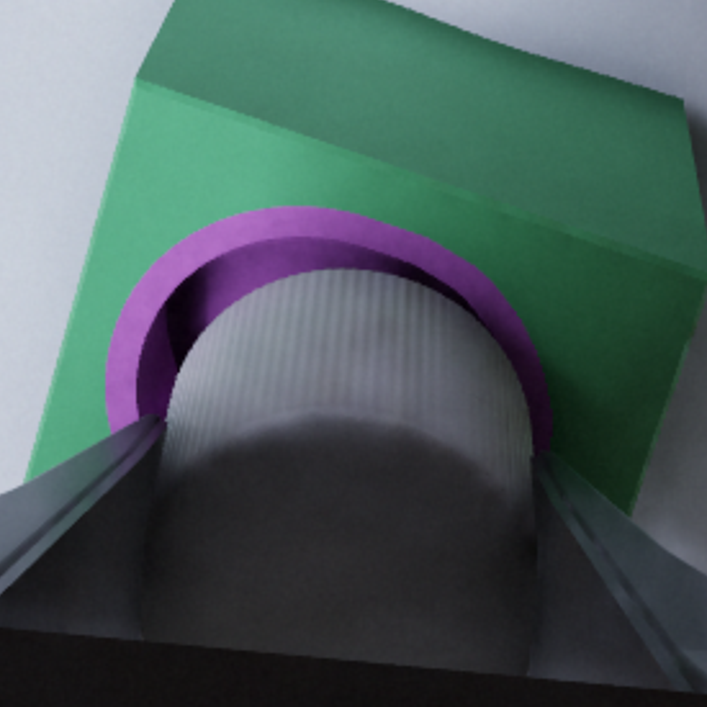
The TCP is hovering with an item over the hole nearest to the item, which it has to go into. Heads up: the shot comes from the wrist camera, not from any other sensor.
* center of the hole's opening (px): [324, 415]
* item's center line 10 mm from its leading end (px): [351, 526]
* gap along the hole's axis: 2 mm
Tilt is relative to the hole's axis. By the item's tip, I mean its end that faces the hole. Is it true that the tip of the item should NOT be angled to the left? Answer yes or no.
yes
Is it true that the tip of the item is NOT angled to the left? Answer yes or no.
no
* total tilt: 5°
